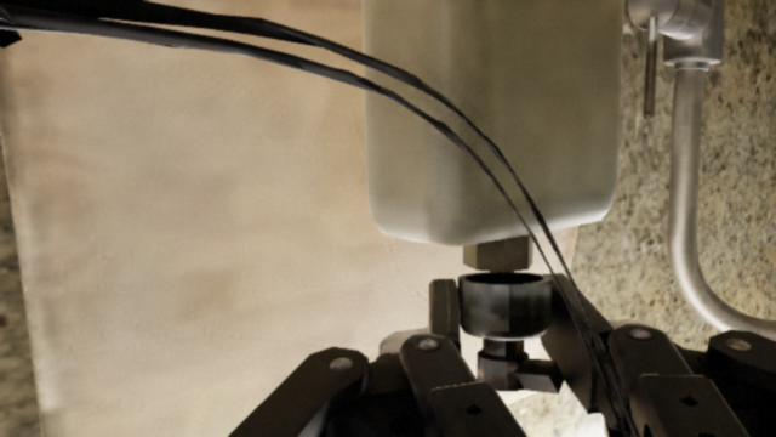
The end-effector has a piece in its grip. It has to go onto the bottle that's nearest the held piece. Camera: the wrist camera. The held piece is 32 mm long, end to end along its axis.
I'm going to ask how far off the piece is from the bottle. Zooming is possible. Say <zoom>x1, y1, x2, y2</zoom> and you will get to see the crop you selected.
<zoom>420, 220, 610, 410</zoom>
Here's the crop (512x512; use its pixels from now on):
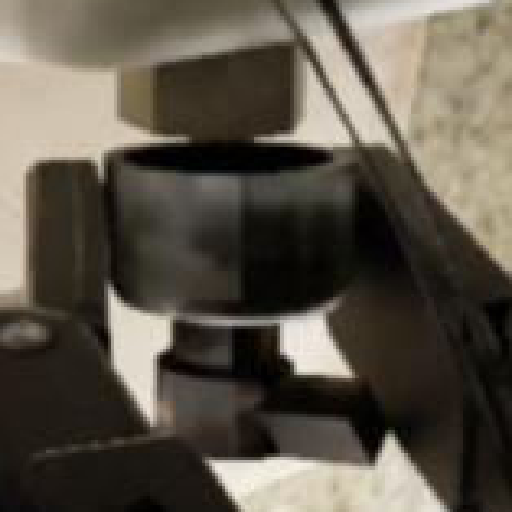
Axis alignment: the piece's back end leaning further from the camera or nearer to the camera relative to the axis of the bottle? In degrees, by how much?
5° nearer
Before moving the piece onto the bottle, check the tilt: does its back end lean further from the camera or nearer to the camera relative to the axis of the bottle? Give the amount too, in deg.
5° nearer
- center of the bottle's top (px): (210, 118)
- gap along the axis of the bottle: 2.1 mm
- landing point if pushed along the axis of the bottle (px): (227, 131)
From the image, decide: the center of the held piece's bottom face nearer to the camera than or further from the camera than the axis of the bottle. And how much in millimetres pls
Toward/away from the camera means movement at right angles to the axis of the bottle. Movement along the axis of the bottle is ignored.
5.5 mm nearer
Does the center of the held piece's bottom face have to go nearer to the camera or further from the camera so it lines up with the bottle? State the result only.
further
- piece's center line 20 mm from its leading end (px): (224, 341)
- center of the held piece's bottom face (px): (226, 151)
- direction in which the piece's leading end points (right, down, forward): [0.00, -1.00, -0.08]
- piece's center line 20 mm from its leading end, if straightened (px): (223, 335)
